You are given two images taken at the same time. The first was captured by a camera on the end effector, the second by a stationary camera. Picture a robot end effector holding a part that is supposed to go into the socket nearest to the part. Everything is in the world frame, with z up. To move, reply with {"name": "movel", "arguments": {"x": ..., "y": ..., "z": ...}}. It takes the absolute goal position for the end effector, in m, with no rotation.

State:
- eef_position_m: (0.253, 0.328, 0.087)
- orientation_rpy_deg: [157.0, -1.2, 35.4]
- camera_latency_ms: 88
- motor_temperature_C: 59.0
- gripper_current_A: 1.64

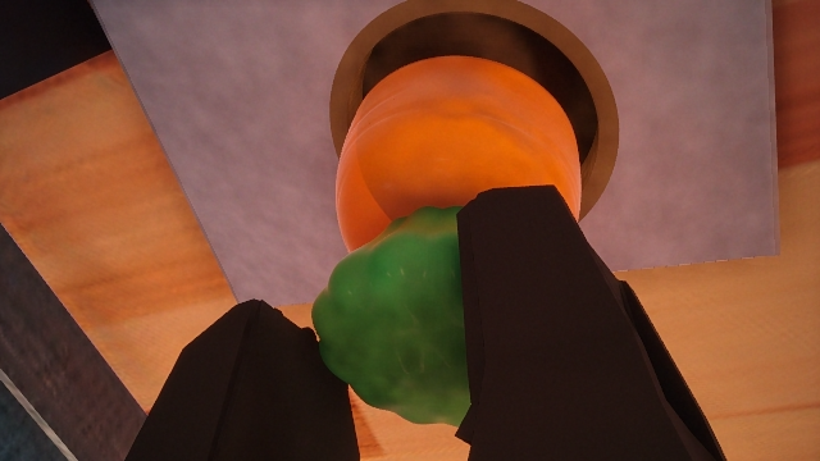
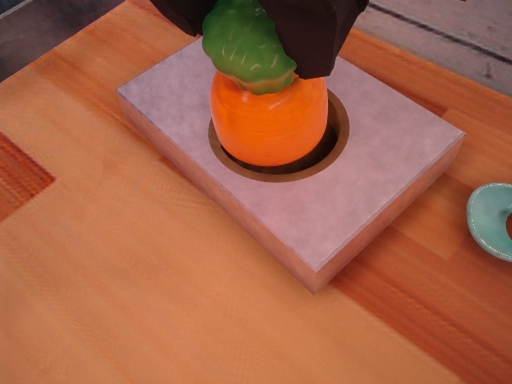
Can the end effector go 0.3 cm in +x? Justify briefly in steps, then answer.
Now at (0.253, 0.328, 0.087)
Move by (0.003, 0.000, 0.000)
x: 0.253 + 0.003 = 0.256
y: 0.328 + 0.000 = 0.328
z: 0.087 + 0.000 = 0.087
Answer: {"name": "movel", "arguments": {"x": 0.256, "y": 0.328, "z": 0.087}}
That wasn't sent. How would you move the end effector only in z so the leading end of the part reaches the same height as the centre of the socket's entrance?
{"name": "movel", "arguments": {"x": 0.253, "y": 0.328, "z": 0.084}}
